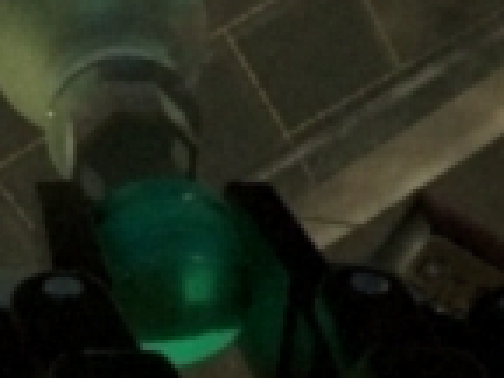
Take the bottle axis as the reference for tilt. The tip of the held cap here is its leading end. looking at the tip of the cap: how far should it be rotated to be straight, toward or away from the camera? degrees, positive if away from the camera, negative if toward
+15°
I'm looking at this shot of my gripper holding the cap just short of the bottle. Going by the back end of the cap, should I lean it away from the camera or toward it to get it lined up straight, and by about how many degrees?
Toward the camera, 15°
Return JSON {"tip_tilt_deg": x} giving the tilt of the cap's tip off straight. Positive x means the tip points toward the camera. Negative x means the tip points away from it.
{"tip_tilt_deg": 15}
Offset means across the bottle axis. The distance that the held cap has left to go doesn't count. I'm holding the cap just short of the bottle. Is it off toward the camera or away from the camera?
It's off away from the camera.
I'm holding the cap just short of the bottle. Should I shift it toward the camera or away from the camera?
I should shift it toward the camera.
